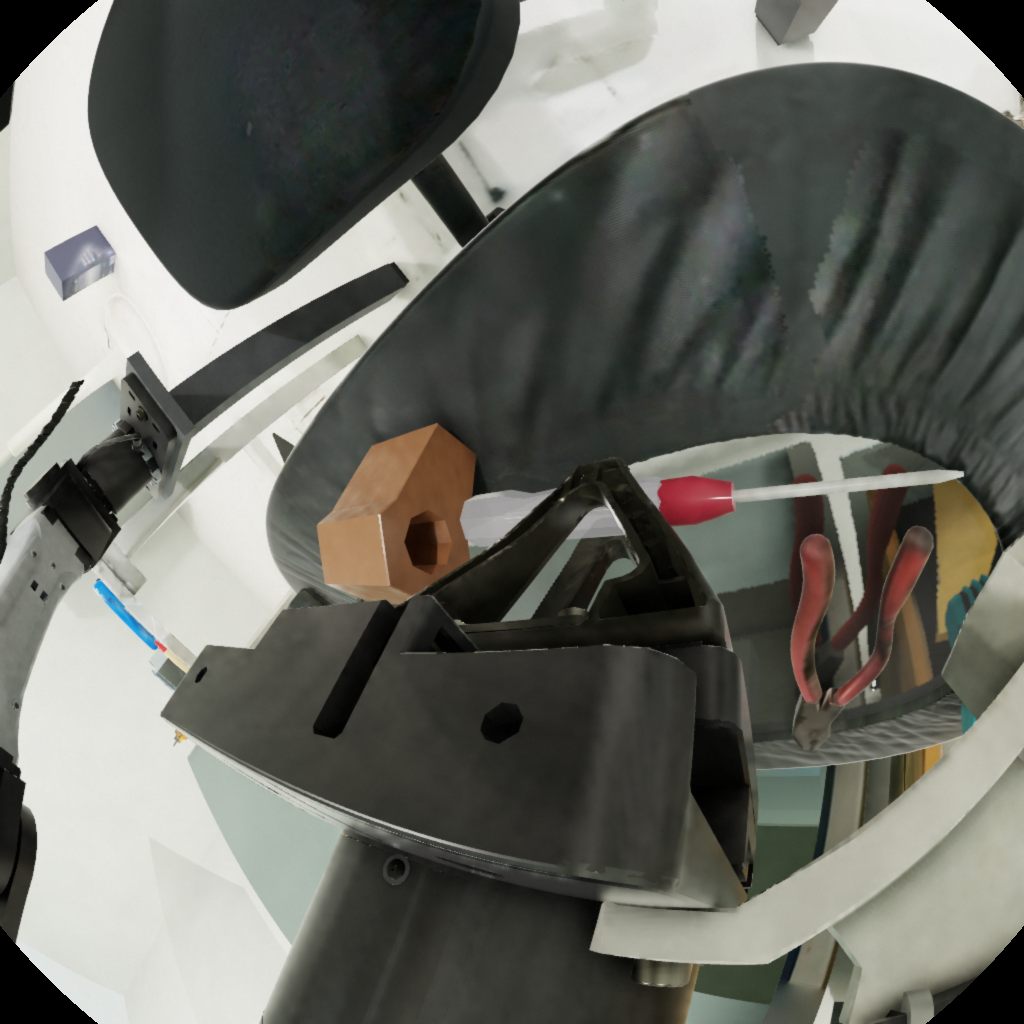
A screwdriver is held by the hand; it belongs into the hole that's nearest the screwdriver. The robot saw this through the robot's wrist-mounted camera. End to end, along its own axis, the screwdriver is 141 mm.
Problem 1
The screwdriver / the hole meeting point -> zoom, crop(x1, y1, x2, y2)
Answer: crop(300, 360, 620, 680)
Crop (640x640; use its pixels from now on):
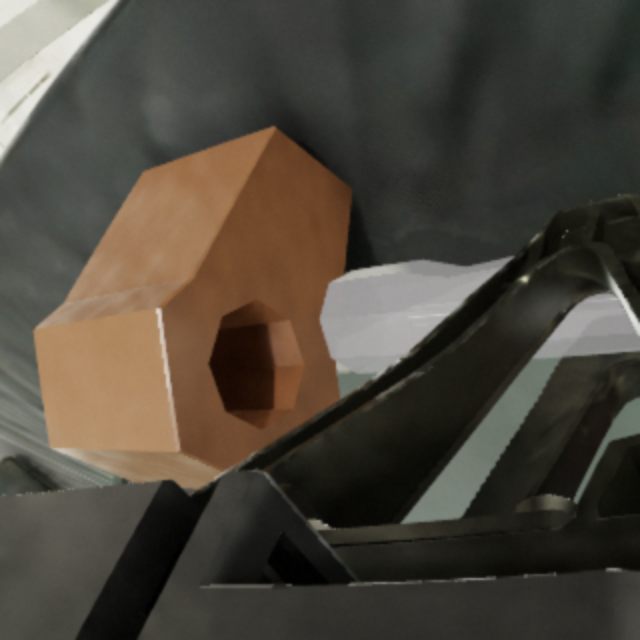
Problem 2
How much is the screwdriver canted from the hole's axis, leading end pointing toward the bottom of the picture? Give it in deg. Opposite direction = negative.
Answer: -1
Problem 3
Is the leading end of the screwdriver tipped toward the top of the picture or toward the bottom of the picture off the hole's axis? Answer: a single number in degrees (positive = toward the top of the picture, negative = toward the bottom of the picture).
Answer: 1
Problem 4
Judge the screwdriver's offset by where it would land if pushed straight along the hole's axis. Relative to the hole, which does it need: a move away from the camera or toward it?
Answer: away
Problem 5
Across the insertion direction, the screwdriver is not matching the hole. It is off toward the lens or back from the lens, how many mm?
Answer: Toward the lens, 0.8 mm.
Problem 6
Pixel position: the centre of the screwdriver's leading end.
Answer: (345, 322)
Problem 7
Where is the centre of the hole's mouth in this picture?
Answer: (258, 364)
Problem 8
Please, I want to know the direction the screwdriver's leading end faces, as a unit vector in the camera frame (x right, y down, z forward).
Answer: [-0.80, 0.08, 0.59]
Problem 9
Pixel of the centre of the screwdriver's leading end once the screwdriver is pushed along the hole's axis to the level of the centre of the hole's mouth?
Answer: (252, 333)
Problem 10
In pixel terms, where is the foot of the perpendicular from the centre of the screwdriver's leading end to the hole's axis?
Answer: (352, 356)
